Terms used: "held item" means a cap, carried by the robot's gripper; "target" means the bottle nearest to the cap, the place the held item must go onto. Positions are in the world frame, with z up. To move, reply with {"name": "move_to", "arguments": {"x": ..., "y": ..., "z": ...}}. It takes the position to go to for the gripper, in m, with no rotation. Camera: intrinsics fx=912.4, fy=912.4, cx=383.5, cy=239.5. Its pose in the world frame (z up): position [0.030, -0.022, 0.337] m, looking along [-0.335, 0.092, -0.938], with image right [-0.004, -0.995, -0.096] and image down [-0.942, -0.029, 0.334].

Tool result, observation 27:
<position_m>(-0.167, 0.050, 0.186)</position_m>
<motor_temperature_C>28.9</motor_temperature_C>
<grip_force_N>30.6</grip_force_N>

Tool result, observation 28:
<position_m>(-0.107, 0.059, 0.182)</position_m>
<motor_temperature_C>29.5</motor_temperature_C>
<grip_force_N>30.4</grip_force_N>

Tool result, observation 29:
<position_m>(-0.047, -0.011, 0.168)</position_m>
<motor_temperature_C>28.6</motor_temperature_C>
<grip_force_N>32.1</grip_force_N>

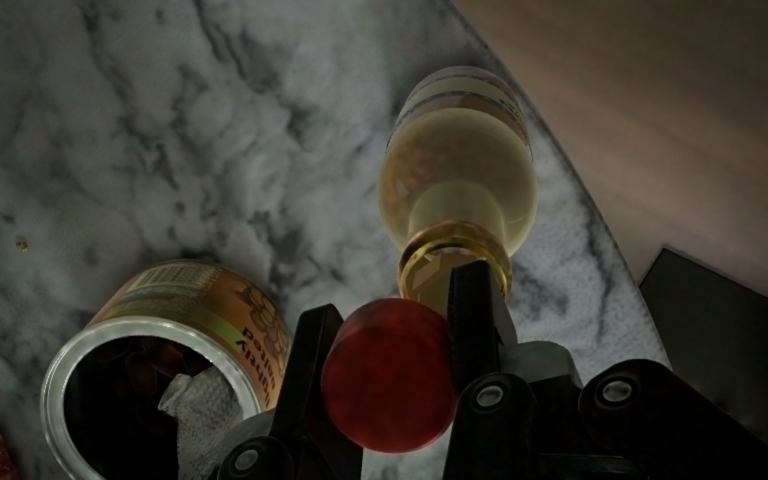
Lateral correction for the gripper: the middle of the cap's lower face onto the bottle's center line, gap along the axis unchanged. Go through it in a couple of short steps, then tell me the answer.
Now at (-0.047, -0.011, 0.168)
Move by (0.000, -0.010, 0.000)
x: -0.047 + 0.000 = -0.047
y: -0.011 - 0.010 = -0.021
z: 0.168 + 0.000 = 0.168
Answer: {"name": "move_to", "arguments": {"x": -0.047, "y": -0.021, "z": 0.168}}
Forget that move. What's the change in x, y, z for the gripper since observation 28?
(0.060, -0.070, -0.014)
